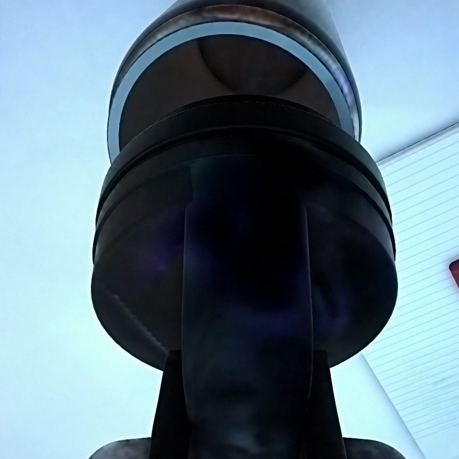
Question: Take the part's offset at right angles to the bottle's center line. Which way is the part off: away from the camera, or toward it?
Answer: away
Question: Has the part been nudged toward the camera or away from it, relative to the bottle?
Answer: Away from it
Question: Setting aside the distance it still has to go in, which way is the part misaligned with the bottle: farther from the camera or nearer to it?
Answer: Farther
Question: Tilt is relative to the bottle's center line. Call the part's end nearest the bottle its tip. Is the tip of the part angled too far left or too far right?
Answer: Too far left
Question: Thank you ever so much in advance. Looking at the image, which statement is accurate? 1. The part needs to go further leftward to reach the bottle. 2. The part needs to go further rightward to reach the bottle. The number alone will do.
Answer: 1
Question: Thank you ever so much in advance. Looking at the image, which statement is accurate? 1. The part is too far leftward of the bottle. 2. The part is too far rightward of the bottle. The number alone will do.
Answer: 2
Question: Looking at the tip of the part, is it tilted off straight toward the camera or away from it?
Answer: Toward
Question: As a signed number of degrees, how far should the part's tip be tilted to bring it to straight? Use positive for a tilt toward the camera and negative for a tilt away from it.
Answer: -18°
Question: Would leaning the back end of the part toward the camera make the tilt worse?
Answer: No
